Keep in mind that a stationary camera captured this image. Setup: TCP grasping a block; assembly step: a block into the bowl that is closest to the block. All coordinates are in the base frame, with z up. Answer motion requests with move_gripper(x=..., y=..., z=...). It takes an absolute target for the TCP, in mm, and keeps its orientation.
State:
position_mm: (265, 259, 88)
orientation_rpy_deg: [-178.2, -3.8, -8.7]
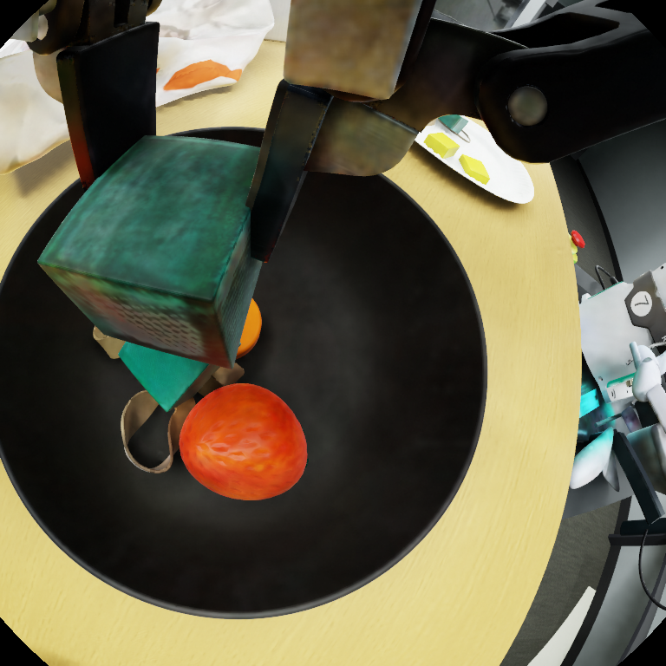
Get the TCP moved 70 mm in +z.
move_gripper(x=265, y=259, z=158)
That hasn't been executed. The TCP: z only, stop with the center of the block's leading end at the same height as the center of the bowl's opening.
move_gripper(x=265, y=259, z=83)
